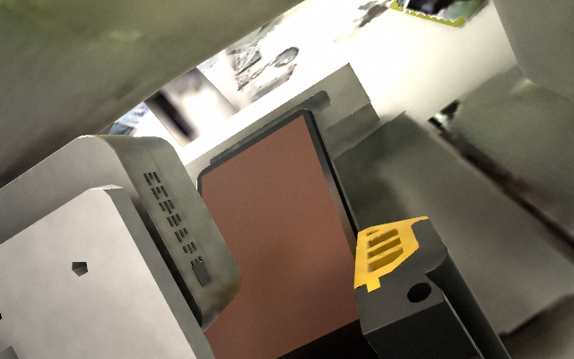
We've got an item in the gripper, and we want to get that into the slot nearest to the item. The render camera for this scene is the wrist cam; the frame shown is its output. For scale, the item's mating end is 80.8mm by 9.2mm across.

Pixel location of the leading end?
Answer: (253, 144)

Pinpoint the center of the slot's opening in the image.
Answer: (269, 132)

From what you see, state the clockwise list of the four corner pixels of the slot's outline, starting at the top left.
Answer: (207, 160), (324, 88), (333, 103), (218, 173)

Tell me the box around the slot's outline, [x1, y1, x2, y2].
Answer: [207, 88, 333, 173]

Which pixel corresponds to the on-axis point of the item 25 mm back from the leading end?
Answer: (258, 169)

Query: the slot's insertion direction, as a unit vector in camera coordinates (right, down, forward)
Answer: [-0.05, -0.47, 0.88]

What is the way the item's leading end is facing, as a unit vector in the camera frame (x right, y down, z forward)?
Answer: [-0.16, -0.62, 0.77]

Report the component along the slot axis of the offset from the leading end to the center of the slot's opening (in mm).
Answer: 1.5

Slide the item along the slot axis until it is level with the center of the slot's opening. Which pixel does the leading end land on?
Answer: (253, 143)

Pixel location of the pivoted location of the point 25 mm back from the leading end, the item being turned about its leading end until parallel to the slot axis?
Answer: (253, 162)

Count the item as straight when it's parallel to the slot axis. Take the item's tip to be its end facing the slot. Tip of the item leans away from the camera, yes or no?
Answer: No

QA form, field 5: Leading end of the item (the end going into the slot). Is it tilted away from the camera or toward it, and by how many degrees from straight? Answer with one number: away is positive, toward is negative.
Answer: -11°

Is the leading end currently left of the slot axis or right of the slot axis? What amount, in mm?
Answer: 9.1 mm left

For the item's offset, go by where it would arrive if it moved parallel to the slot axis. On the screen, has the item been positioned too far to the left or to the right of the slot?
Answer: It has been positioned too far to the left.

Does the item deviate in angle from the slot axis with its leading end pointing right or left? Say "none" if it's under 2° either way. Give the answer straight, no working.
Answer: Left

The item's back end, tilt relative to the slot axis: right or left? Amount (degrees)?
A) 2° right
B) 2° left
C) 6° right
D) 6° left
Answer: C

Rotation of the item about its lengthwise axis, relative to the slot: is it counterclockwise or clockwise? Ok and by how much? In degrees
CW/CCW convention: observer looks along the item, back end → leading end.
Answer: 0°

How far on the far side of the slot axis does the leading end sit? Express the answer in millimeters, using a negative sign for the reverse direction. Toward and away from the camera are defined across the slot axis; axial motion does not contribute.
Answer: 6.6

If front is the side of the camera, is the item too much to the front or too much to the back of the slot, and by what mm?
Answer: Too much to the back, 6.6 mm.

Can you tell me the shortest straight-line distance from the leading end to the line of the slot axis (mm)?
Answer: 11.3
